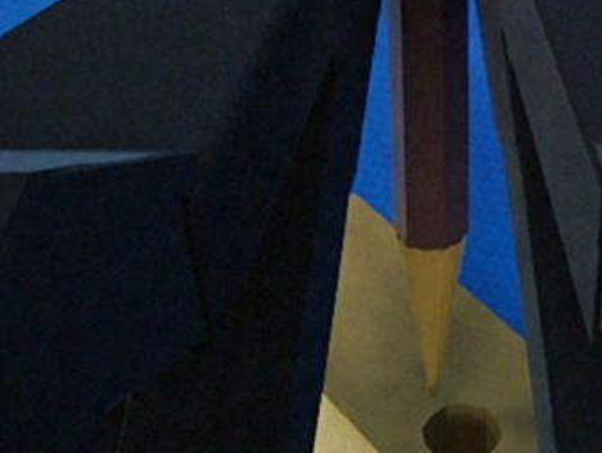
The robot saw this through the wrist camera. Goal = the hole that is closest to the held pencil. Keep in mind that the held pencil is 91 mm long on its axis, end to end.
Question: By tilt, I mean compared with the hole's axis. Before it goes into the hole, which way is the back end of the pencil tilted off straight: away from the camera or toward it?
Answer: The back end is tilted 5° away from the camera.
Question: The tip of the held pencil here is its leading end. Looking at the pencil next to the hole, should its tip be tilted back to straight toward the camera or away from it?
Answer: Its tip should be tilted back away from the camera.
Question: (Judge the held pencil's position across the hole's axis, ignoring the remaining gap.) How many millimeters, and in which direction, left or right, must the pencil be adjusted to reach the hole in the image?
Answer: 2.8 mm, right
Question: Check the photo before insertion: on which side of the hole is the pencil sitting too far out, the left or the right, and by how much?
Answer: The left, 2.8 mm
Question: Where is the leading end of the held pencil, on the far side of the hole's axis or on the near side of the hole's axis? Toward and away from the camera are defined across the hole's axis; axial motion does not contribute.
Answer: Far side
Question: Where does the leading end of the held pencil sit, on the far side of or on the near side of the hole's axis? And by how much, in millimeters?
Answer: Far side, 2.2 mm
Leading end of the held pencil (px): x=433, y=396
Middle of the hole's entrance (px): x=461, y=433
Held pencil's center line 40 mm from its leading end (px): x=428, y=39
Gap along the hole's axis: 2.9 mm
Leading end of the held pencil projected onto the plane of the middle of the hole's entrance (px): x=434, y=417
